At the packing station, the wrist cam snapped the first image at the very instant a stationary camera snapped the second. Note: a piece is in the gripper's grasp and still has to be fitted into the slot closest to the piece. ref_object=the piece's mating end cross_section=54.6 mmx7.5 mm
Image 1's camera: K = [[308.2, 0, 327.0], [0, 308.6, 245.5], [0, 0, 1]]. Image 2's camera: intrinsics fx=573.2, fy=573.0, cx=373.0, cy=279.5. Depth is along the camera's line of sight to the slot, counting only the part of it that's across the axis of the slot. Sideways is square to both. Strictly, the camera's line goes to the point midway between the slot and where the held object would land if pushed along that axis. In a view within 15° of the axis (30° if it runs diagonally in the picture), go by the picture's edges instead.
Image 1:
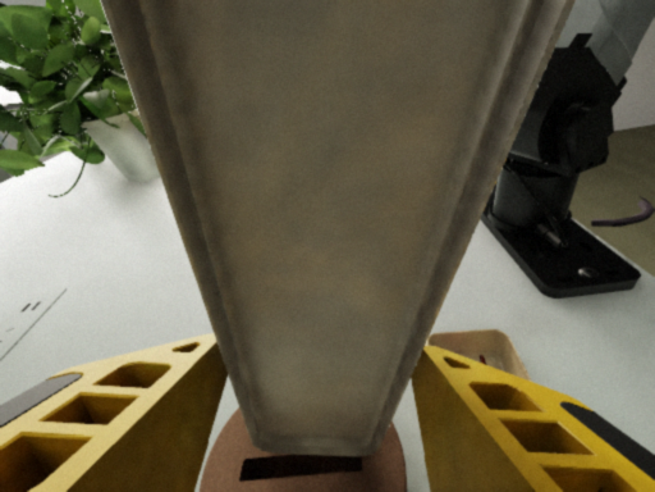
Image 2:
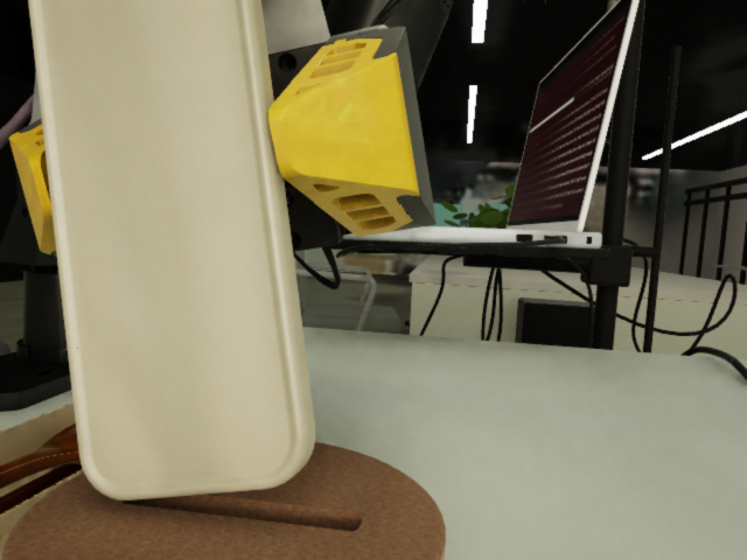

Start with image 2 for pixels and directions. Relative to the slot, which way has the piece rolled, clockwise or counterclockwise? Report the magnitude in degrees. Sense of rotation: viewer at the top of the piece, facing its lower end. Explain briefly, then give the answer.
Across its lower end, its midline runs from (115, 500) to (290, 486)
Matched to the slot, that would run from (112, 501) to (291, 485)
So it's rolled about 3° clockwise
Answer: 3° clockwise
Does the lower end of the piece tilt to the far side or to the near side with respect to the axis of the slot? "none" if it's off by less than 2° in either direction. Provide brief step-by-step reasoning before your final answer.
If it were straight, the piece would be seen about 65° from end-on
It's seen about 75° from end-on
Its top leans 75 - 65 = 10° to the far side, so its lower end points to the near side
Answer: near side
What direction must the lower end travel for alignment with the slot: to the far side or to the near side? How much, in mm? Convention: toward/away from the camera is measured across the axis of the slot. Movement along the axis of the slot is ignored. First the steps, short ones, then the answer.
Image 2: lower end at (200, 493), slot at (242, 508)
Image 1: lower end at (316, 446), slot at (300, 464)
Let g be the gap along the axis, d the offset away from image 2's camera, and s the offset to the right in image 2
s ≈ -9.5 mm
In image 2 it looks 3.4 mm out along the axis: 0.9 g + 0.44 d + 0.02 s = 3.4
In image 1 it looks 1.6 mm out along the axis: 0.4 g - 0.9 d + 0.19 s = 1.6
Solving: g = 4.8 mm, d = -1.7 mm
Answer: 1.7 mm to the far side
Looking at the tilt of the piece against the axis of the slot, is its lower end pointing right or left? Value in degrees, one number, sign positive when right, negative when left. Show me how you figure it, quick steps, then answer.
Lower end at (200, 493)
50 mm back along its center line: (173, 272)
If it were straight, that would be at (208, 271)
The difference has a component of 36.5 px left
At about 4.71 px/mm, that's 36.5 / 4.71 = 7.7 mm
Its top leans asin(7.7 / 50) = 9° that way, so its lower end points right
Answer: 9
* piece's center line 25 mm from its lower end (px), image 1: (317, 424)
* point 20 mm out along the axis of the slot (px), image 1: (290, 445)
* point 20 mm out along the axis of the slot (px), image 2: (246, 423)
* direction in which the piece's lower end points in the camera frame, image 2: [0.13, 0.99, -0.04]
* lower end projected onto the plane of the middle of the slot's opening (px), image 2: (199, 514)
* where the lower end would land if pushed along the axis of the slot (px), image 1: (318, 450)
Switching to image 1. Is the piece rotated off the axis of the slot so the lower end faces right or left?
left
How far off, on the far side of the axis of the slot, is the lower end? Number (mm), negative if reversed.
0.4
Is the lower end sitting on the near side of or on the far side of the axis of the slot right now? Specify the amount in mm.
0.4 mm to the far side
